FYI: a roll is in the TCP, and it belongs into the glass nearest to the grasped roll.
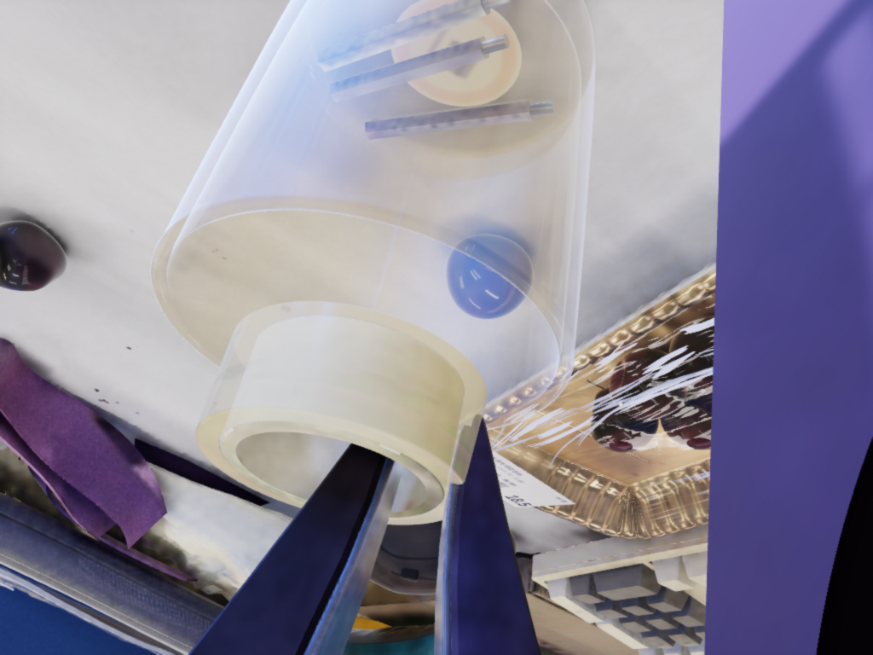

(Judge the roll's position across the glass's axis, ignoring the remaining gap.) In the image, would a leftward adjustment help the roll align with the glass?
Yes
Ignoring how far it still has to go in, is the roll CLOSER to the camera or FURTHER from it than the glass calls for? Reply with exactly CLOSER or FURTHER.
CLOSER
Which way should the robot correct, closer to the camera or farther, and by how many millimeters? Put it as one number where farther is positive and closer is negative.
+16.8 mm
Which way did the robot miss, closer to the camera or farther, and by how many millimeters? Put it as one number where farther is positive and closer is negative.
-16.8 mm
